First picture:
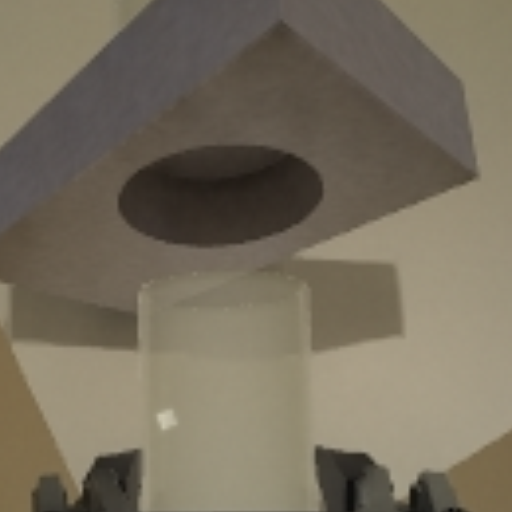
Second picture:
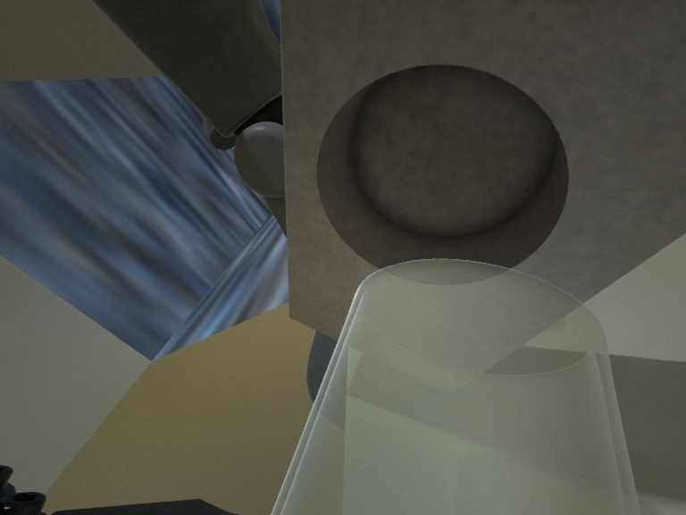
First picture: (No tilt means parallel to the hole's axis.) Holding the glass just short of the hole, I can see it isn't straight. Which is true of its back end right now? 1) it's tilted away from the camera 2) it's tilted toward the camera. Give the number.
1
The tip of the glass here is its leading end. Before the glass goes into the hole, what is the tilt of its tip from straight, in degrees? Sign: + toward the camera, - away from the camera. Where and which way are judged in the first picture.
+7°
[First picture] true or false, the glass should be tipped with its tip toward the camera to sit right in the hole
false
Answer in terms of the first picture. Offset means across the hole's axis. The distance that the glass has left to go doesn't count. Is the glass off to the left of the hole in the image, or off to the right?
It's off to the left.
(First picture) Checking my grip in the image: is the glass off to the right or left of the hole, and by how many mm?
Left, 1 mm
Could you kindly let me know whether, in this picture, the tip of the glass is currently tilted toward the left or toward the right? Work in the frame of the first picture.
The tip is tilted toward the right.
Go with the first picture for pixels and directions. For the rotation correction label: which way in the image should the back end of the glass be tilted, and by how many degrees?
Right, 2°
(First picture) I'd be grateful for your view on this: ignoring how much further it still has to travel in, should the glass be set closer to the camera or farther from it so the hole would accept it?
closer
